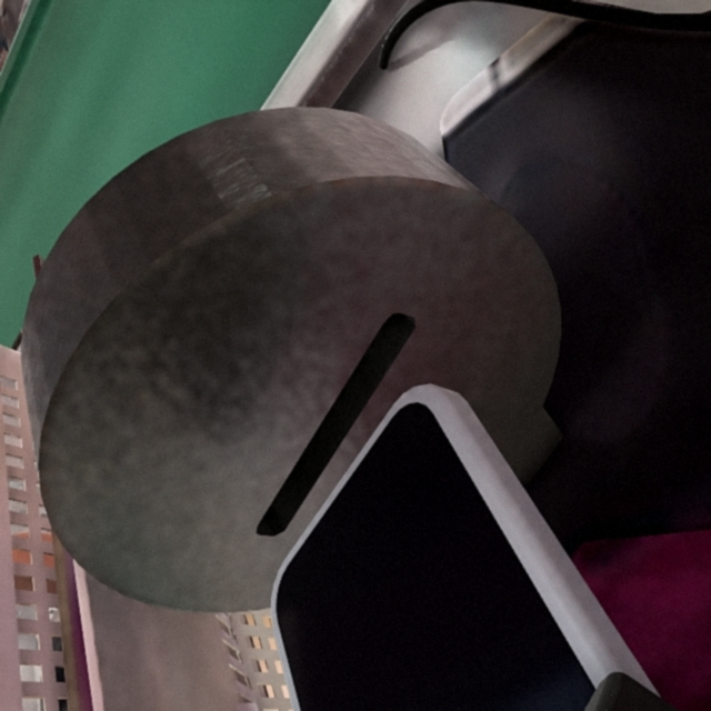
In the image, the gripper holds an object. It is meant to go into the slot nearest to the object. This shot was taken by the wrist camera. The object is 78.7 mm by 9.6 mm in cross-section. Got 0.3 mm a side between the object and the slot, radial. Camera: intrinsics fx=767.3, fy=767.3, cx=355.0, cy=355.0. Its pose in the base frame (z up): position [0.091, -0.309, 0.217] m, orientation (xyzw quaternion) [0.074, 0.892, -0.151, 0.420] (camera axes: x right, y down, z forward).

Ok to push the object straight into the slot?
Not yet. Tilt the object's tail end 5° to the right and 4° further from the camera, pivoting on its leading end. Shift the object 3 mm to the right and 6 mm further from the camera. Then push it straight in.
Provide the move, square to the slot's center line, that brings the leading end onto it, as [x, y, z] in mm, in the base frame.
[0.8, 0.6, -6.6]
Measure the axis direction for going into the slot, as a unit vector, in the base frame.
[0.62, -0.78, 0.00]
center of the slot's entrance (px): (331, 433)
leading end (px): (347, 486)
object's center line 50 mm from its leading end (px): (421, 666)
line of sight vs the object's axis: 49°
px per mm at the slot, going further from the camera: 2.4
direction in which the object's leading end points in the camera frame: [-0.29, -0.57, 0.76]
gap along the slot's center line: 23 mm
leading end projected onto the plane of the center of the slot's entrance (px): (313, 426)
